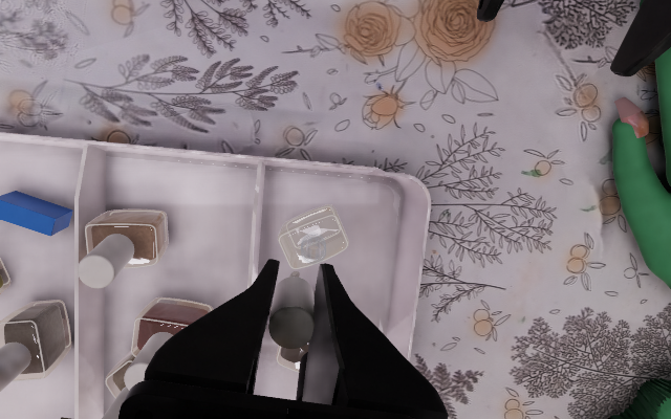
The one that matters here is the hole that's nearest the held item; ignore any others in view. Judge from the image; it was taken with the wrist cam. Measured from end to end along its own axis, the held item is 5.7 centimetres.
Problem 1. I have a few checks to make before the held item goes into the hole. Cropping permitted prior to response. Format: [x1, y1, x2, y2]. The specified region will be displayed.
[250, 200, 360, 310]
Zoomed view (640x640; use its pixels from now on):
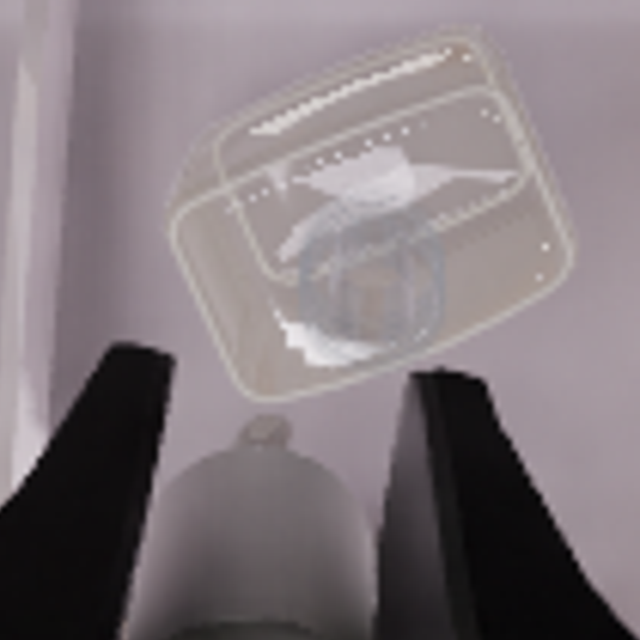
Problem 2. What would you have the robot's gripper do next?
Shift the held item 8 mm to the right and 8 mm nearer to the camera. Then slide it straight in.
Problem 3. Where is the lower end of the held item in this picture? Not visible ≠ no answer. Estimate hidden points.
[262, 426]
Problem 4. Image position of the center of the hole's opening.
[371, 306]
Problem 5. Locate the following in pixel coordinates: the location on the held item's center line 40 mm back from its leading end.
[252, 629]
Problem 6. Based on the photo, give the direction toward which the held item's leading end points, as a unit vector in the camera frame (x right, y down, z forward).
[-0.06, -0.20, 0.98]
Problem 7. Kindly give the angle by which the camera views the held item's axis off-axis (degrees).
18°
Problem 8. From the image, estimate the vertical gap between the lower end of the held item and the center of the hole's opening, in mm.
5 mm
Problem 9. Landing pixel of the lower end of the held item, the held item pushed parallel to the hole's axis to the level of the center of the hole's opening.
[264, 406]
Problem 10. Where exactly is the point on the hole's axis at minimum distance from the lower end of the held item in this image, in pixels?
[372, 324]
